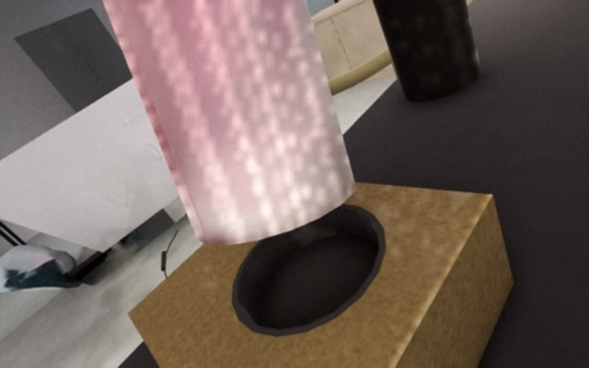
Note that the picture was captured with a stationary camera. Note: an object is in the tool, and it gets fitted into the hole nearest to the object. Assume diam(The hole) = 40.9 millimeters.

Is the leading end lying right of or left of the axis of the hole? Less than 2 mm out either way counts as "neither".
neither

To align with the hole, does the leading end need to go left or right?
left

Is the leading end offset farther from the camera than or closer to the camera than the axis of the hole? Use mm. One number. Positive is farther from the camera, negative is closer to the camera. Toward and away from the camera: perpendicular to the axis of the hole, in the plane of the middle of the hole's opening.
+2

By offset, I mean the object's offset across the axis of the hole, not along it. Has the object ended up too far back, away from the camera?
Yes

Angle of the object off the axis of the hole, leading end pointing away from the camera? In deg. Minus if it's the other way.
-11

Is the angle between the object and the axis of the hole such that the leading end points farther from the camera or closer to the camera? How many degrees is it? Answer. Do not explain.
closer, 11°

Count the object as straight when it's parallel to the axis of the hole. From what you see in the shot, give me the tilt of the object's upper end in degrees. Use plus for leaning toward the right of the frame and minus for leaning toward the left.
13°
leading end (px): (275, 204)
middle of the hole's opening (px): (303, 258)
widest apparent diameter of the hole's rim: 158 px
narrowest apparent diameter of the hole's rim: 100 px
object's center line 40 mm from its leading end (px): (220, 40)
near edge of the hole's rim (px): (336, 310)
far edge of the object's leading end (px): (262, 190)
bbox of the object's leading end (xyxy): [196, 176, 354, 245]
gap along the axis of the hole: 17 mm
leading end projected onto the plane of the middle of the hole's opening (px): (305, 252)
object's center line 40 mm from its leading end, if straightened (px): (179, 52)
